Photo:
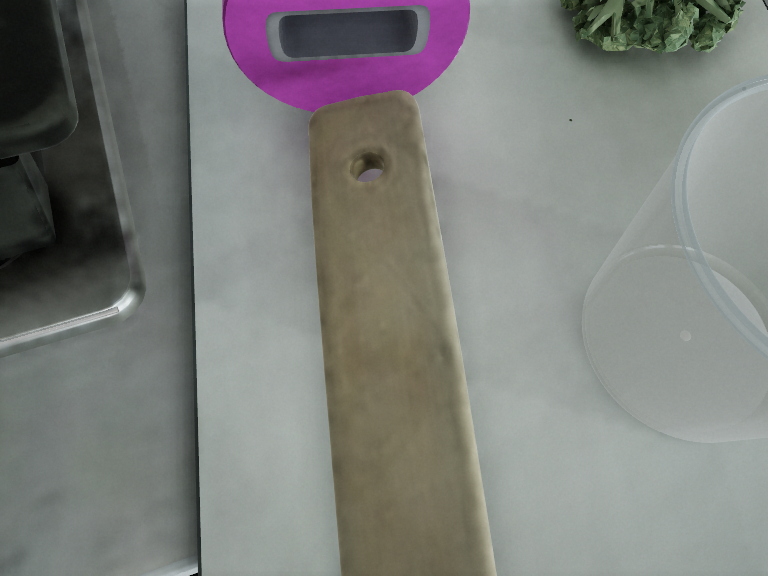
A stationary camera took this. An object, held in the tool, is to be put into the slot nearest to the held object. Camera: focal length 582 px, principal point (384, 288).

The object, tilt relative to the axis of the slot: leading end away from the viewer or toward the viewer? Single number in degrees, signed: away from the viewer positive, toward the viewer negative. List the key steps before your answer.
If it were straight, the object would be seen about 50° from end-on
It's seen about 49° from end-on
Its rear end leans 50 - 49 = 1° toward the viewer, so its leading end points away from the viewer
So: 1

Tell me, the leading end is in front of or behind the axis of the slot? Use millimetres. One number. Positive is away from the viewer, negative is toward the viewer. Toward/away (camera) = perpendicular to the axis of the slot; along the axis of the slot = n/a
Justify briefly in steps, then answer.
Leading end at (362, 102), slot at (349, 34)
Gap along the axis ≈ 13.4 mm
Pushed straight in, it lands at (356, 58)
Its miss has a component of 24.2 px away from the viewer
Scale that way ≈ 3.29 px/mm
Offset = 24.2 / 3.29 = 7.4 mm
So: 7.4

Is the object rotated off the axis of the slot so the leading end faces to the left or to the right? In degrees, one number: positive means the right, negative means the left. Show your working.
Leading end at (362, 102)
50 mm back along its center line: (384, 301)
If it were straight, that would be at (386, 302)
The difference has a component of 1.9 px to the left
At about 5.06 px/mm, that's 1.9 / 5.06 = 0.4 mm
Its rear end leans asin(0.4 / 50) = 0° that way
So: 0

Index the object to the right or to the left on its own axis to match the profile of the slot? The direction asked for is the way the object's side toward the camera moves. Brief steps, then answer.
Across its leading end, its midline runs from (316, 112) to (408, 92)
Matched to the slot, that would run from (314, 104) to (408, 99)
So it's rolled about 13° to the left
So: Right
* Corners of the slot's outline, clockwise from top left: (275, 16), (420, 9), (415, 51), (282, 58)
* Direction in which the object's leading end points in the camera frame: [-0.10, -0.91, 0.40]
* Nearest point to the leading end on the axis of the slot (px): (354, 80)
